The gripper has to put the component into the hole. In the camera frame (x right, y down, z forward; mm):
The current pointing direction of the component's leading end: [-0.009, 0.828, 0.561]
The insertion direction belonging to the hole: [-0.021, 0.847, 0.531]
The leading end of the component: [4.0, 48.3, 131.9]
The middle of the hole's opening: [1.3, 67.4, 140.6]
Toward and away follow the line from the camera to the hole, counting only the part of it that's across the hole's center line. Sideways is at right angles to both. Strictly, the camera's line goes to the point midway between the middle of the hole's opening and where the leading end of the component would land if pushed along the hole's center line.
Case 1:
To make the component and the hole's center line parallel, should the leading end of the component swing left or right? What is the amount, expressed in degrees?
1 degree left

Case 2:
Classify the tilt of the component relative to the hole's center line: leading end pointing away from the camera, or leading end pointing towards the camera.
Away

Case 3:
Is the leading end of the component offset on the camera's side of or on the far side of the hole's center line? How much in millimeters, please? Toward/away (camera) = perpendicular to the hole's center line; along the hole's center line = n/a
3.0 mm to the far side

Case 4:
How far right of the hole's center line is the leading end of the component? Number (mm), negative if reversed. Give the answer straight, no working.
+2.1
